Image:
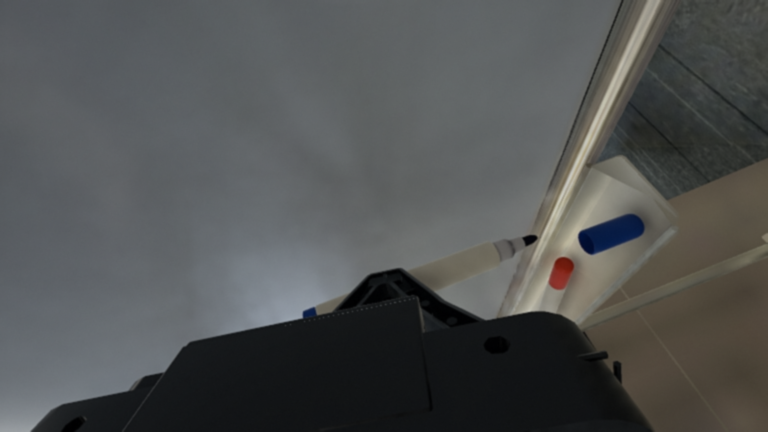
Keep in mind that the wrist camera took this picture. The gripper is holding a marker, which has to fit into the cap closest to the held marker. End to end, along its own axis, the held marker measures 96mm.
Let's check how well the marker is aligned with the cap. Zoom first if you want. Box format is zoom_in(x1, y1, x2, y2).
zoom_in(440, 120, 610, 290)
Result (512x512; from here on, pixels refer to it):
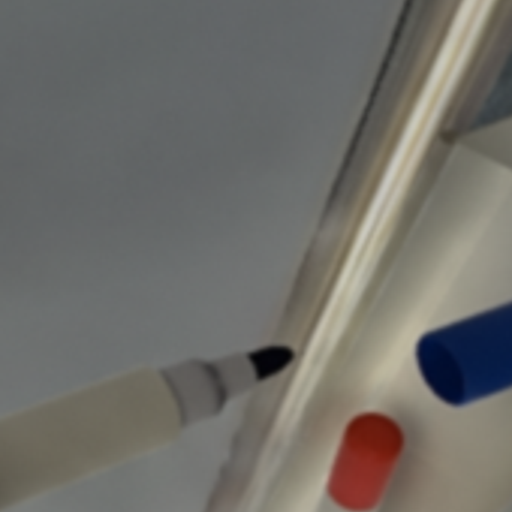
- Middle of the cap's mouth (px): [441, 370]
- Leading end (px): [292, 352]
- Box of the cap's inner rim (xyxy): [418, 340, 464, 401]
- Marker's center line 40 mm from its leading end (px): [21, 455]
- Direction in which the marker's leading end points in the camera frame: [0.93, -0.32, 0.17]
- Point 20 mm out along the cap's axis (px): [308, 424]
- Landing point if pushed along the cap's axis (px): [418, 301]
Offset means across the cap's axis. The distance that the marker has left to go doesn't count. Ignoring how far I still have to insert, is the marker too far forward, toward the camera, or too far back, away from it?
It's too far forward.
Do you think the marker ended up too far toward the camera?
Yes
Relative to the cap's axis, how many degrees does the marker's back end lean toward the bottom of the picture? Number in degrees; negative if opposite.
-1
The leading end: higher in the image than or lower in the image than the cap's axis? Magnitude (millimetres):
Higher, 9.5 mm
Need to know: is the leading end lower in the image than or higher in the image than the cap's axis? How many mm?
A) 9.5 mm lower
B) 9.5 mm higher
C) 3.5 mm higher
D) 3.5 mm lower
B
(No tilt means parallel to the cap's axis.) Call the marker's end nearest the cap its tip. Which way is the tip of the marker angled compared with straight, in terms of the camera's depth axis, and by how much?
Away from the camera, 6°
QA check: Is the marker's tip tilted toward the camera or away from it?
The tip is tilted 6° away from the camera.
